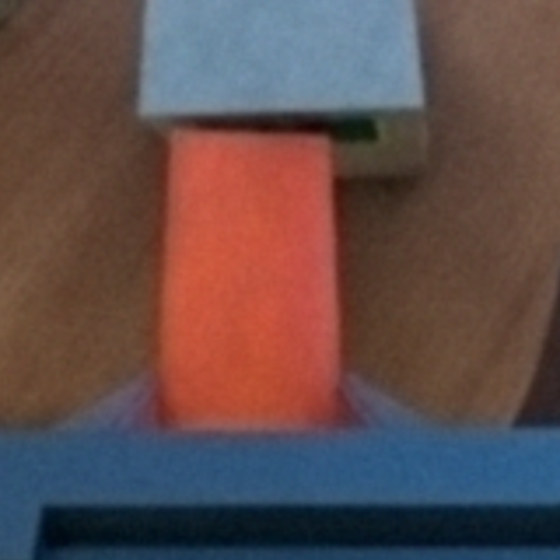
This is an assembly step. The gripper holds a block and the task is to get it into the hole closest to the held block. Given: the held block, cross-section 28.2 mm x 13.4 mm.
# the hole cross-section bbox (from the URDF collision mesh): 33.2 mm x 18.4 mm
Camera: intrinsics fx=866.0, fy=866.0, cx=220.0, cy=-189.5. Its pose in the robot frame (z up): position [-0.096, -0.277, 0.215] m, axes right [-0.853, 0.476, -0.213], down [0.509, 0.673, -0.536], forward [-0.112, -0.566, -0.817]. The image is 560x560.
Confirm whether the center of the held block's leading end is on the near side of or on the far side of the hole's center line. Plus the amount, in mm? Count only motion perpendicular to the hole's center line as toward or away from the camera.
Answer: Hard to tell from this view: probably between 13.0 mm to the near side and 0.0 mm. I'd look again from closer, or from another side.

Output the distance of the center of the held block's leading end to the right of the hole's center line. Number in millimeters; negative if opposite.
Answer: -7.4

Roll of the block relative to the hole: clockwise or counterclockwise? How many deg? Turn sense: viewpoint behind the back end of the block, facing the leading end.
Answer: 13° clockwise

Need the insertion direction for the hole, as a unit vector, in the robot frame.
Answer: [-0.51, -0.86, 0.00]

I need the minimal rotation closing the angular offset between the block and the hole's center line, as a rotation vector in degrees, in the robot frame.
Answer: [0, 0, 0]

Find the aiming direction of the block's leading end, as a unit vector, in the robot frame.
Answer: [-0.51, -0.86, -0.01]

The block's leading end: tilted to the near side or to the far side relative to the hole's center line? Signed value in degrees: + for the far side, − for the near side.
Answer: 1

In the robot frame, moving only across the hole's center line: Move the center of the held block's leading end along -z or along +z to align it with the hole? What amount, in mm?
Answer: Unclear from this view: somewhere between 9.0 mm -z and 1.0 mm +z. A closer look or another angle would help.
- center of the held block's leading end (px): (249, 140)
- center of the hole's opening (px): (289, 132)
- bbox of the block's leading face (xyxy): [171, 129, 330, 151]
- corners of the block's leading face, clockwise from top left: (171, 129), (330, 134), (322, 151), (174, 146)
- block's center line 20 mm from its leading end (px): (248, 263)
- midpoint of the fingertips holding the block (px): (241, 399)

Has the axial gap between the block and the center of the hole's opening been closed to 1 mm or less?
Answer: no
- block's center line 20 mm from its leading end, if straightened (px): (249, 263)
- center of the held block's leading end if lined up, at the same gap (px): (289, 148)
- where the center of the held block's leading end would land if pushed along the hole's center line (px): (249, 125)
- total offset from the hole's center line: 9.5 mm
